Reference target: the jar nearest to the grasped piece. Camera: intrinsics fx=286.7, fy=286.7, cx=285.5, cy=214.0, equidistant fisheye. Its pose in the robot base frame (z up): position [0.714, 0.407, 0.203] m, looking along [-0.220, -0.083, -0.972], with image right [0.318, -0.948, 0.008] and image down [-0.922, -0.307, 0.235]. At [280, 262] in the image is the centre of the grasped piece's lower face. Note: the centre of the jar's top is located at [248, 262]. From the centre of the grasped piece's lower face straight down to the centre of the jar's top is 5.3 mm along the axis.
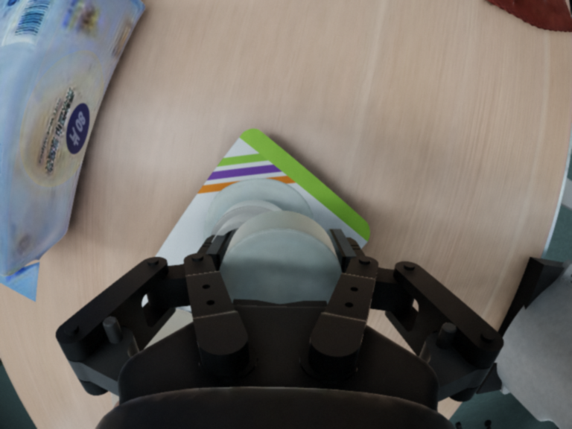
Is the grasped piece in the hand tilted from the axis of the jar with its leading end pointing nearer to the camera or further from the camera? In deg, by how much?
5° nearer
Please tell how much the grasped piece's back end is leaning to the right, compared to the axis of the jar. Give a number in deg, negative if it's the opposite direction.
1
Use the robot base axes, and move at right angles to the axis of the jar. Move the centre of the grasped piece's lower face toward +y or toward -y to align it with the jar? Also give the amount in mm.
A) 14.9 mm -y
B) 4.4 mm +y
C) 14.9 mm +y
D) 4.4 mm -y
C
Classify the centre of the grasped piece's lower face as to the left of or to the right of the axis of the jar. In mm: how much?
15.9 mm right
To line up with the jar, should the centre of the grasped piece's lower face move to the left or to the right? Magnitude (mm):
15.9 mm left
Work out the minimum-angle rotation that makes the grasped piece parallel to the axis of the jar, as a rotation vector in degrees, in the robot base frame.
[-2, 5, 0]
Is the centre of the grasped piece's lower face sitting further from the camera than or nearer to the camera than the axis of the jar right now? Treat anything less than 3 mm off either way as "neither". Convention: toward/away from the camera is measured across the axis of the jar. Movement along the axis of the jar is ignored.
nearer
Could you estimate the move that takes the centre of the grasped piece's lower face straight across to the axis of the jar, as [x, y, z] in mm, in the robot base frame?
[-7.8, 14.9, 0.0]
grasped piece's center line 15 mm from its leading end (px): [280, 278]
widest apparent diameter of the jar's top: 85 px
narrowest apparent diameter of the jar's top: 77 px
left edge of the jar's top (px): [206, 255]
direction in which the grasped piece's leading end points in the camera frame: [-0.01, -0.32, 0.95]
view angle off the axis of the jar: 24°
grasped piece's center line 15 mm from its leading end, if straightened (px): [280, 275]
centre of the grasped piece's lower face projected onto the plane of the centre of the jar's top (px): [281, 258]
